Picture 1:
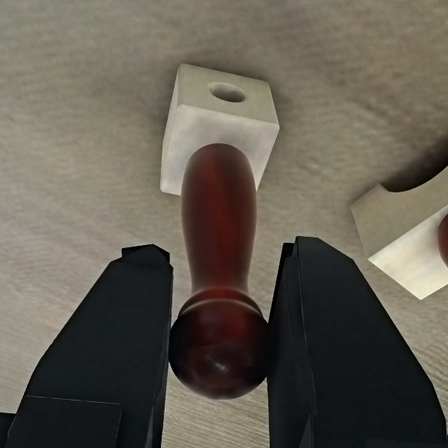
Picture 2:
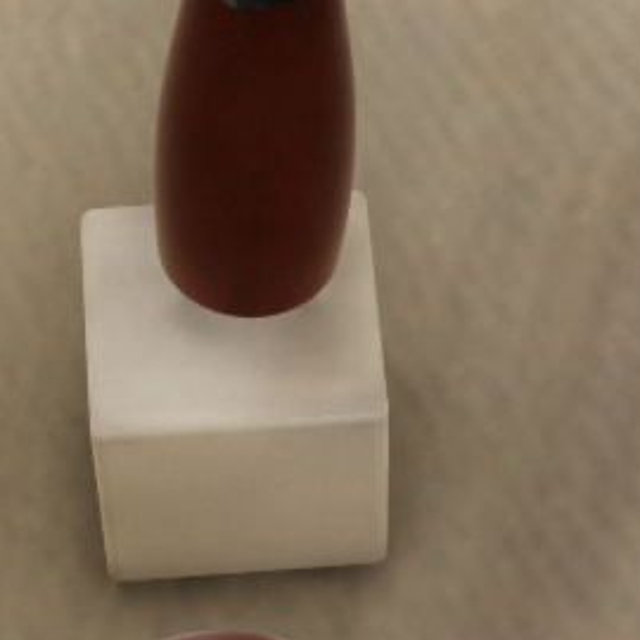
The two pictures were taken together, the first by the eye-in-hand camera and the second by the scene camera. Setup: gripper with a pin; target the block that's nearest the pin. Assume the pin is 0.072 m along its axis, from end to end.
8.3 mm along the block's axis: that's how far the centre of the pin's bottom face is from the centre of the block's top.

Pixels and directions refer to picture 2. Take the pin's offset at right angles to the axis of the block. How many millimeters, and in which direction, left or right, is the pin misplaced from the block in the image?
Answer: 2.1 mm, right

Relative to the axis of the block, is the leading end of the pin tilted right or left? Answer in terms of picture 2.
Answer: left

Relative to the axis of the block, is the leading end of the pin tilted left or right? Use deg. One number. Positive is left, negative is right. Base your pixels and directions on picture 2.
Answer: 4

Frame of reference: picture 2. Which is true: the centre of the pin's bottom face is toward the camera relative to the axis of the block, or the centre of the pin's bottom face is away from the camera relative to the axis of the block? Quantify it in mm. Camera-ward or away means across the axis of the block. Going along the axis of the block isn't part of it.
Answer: away, 0.3 mm
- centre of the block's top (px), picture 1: (217, 162)
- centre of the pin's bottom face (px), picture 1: (218, 171)
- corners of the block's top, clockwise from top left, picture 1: (178, 105), (281, 127), (250, 210), (159, 193)
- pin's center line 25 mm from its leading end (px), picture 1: (218, 223)
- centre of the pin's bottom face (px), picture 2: (248, 250)
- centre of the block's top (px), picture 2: (230, 304)
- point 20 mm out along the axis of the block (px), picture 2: (222, 178)
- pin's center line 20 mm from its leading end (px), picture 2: (256, 114)
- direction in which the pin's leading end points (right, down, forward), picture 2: [0.00, 0.57, 0.82]
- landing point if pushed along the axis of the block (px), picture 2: (250, 301)
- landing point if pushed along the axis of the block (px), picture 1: (217, 155)

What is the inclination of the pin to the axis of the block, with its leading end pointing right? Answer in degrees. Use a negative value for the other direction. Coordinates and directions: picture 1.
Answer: 0
